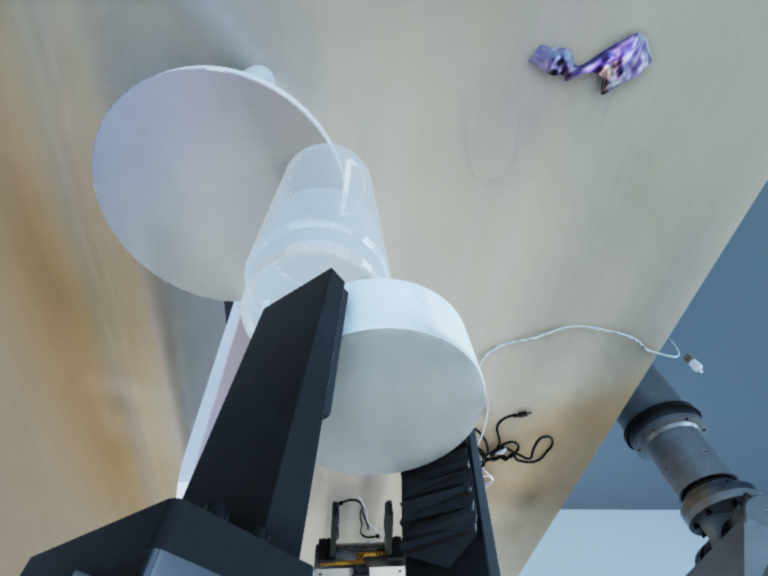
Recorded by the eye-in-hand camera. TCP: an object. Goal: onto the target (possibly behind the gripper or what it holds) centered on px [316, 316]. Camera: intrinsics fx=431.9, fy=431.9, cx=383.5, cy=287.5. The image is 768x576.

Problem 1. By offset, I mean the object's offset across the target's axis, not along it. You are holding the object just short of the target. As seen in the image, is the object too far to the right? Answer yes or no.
Yes
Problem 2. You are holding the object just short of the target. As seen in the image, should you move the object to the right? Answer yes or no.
No
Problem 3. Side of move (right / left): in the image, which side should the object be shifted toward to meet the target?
Left
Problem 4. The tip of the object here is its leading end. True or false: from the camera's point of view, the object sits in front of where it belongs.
True
